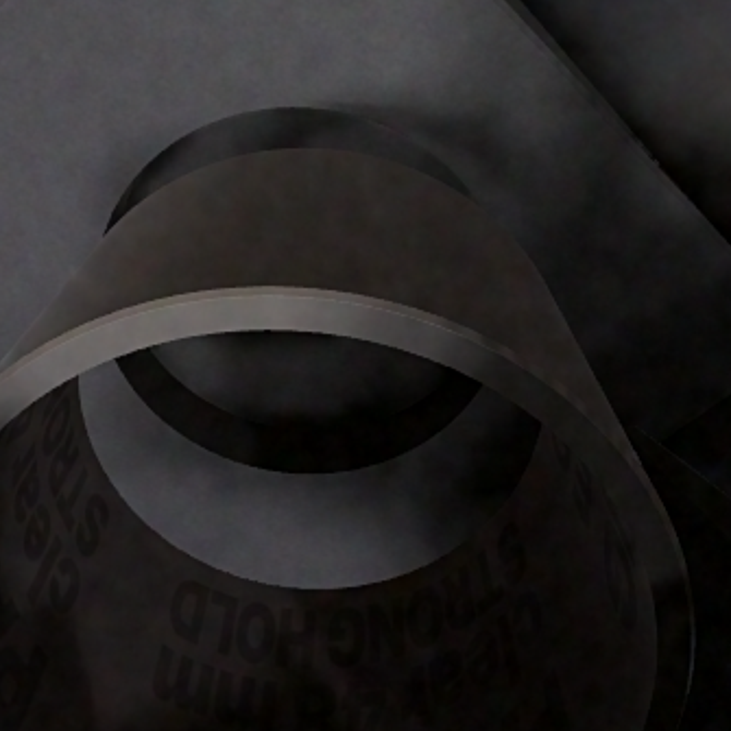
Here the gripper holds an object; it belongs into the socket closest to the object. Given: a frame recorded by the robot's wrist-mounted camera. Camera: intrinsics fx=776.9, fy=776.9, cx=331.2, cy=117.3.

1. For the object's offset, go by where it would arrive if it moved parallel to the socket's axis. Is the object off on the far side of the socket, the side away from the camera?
No

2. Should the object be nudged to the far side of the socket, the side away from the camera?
Yes

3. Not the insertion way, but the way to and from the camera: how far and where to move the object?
4.1 mm farther from the camera

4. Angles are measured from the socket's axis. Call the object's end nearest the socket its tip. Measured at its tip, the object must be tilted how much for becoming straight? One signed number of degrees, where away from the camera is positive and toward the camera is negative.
-3.5°

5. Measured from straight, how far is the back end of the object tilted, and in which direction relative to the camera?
3.5°, toward the camera

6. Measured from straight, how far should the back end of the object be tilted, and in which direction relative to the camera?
3.5°, away from the camera

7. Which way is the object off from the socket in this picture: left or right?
right

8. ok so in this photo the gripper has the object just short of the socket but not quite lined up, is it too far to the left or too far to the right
too far to the right

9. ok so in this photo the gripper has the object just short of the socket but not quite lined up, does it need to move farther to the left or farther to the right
farther to the left
